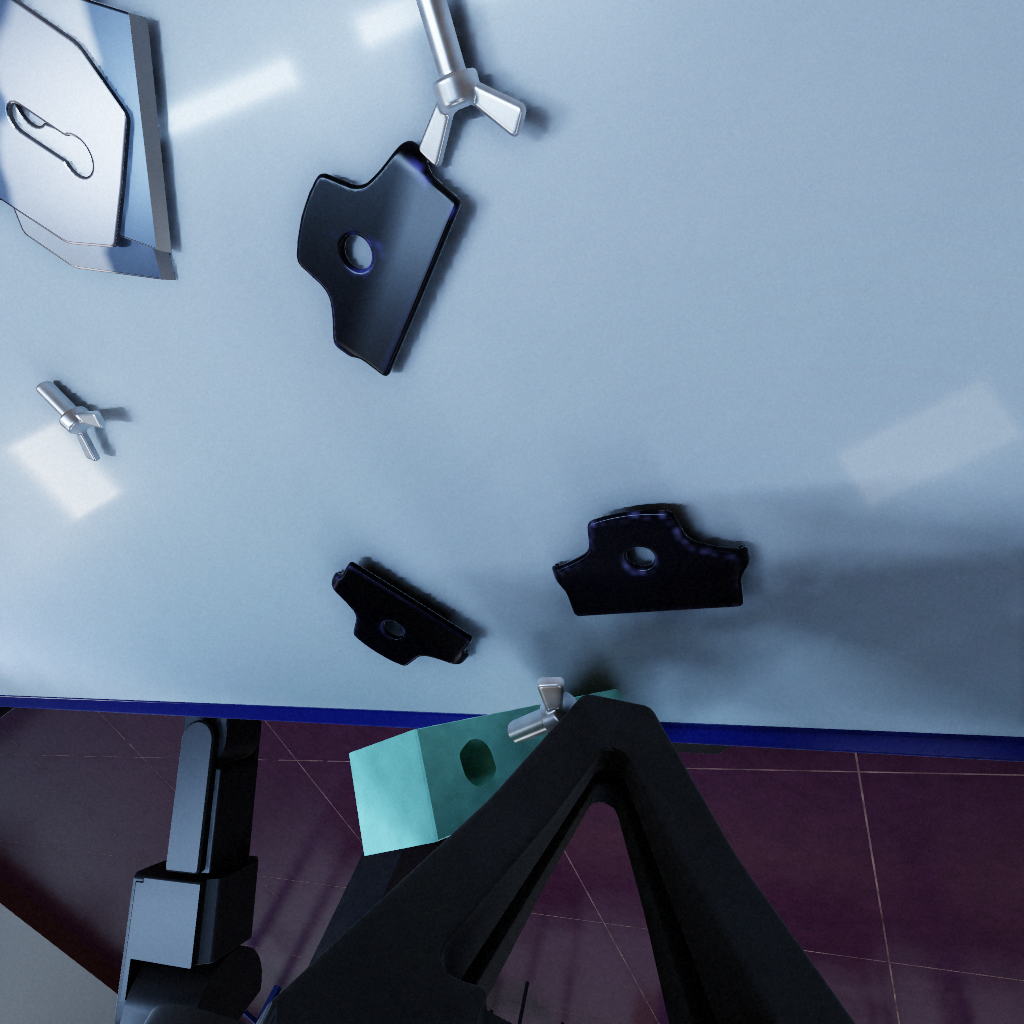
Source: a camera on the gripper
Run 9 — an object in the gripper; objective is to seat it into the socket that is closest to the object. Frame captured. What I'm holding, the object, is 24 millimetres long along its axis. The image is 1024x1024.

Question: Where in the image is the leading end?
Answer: [514, 732]
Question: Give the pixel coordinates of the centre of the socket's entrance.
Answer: [478, 762]
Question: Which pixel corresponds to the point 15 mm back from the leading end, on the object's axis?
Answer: [563, 712]
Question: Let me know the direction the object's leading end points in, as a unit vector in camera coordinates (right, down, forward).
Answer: [-0.66, 0.49, 0.57]
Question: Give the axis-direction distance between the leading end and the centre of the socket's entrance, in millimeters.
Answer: 10
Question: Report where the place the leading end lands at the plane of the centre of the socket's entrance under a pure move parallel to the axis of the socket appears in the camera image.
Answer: [482, 742]
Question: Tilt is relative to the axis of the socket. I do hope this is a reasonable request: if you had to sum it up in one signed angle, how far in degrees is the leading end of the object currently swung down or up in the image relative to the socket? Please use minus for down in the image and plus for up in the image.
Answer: -3°
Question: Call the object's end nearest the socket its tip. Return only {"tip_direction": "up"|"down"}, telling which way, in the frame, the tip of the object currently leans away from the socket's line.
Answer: {"tip_direction": "down"}
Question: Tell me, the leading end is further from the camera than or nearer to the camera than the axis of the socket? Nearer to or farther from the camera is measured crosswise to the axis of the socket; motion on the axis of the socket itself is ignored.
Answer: Further
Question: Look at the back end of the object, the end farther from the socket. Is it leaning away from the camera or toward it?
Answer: Toward it
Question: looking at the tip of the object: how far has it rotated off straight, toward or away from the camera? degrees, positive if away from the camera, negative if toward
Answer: +4°
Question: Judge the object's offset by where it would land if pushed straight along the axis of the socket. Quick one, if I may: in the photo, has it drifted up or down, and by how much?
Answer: Up, 4 mm
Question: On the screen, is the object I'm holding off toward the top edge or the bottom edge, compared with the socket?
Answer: top
